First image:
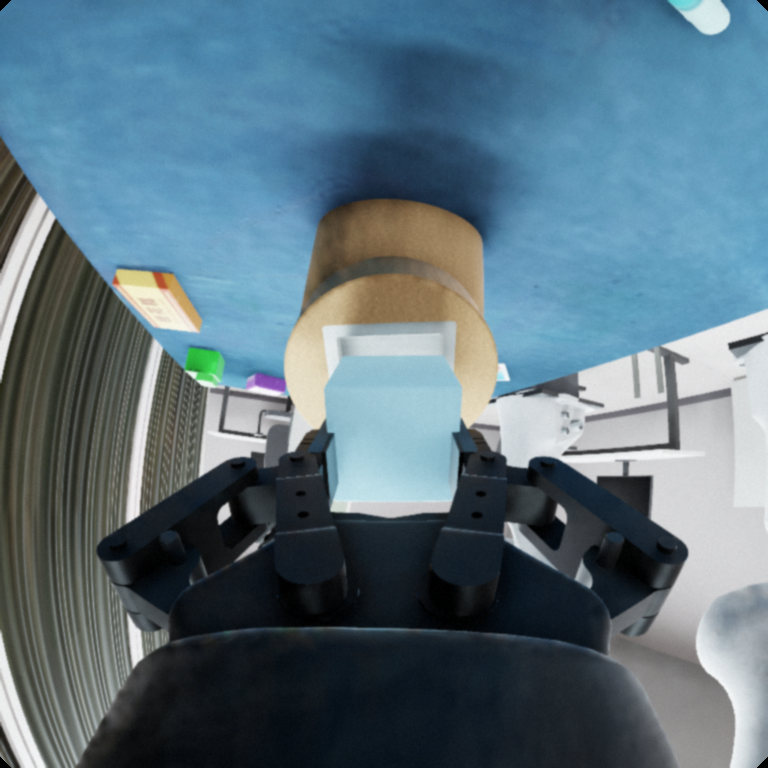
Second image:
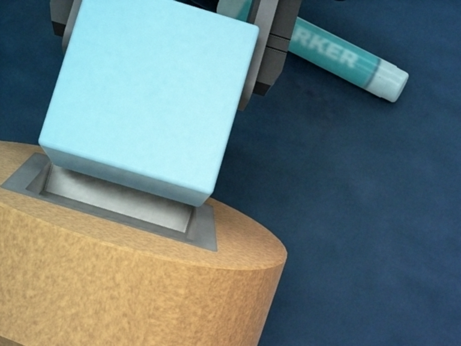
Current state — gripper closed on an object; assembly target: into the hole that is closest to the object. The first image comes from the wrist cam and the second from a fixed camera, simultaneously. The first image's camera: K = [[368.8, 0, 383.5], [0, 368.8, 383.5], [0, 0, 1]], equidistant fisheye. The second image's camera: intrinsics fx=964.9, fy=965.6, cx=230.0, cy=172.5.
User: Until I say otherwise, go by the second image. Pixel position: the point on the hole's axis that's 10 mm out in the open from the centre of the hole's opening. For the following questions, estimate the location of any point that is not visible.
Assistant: [127, 167]
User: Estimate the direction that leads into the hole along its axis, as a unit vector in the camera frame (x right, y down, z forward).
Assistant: [-0.30, 0.94, 0.16]
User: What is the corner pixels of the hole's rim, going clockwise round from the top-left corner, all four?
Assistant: [50, 159], [196, 204], [196, 241], [24, 189]
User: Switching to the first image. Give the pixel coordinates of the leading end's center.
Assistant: [393, 403]
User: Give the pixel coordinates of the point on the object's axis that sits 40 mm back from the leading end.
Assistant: [393, 438]
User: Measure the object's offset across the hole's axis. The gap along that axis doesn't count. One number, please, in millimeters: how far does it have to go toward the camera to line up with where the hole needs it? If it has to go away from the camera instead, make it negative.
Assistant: +8.9 mm
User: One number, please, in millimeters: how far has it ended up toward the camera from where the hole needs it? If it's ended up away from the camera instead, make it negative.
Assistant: -8.9 mm
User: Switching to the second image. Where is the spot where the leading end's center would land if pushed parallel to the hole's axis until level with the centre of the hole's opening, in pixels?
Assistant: [118, 204]
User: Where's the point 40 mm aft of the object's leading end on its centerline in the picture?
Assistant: [163, 53]
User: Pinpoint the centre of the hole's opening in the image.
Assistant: [118, 197]
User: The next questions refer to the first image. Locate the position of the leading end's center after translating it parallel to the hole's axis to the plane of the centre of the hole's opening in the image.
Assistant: [393, 394]
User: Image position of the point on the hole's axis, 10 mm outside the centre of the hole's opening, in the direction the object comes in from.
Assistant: [391, 391]
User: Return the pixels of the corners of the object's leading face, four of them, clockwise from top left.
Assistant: [342, 355], [444, 354], [440, 447], [346, 447]
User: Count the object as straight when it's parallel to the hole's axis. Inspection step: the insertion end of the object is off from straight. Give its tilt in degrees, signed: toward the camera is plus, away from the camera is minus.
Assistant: -16.6°
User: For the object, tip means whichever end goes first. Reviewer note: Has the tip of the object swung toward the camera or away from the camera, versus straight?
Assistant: The tip has swung 16.6° away from the camera.
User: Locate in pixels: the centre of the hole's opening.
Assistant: [391, 379]
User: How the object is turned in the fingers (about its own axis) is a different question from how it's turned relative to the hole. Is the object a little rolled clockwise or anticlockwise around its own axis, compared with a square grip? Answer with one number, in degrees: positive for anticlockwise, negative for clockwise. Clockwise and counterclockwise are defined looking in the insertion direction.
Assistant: -0.2
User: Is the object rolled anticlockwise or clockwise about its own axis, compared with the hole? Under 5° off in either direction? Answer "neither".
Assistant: neither
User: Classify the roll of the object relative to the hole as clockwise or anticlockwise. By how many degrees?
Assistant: clockwise, 1.5°
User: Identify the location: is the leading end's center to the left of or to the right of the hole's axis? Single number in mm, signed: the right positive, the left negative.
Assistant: 0.8
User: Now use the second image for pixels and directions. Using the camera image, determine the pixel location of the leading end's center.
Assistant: [125, 178]
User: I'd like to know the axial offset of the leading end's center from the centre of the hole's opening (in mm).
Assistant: 8.1 mm
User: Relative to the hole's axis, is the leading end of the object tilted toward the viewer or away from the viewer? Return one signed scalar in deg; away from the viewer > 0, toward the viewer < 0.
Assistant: -16.6
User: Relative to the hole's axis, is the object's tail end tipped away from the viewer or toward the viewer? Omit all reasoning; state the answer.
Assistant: away
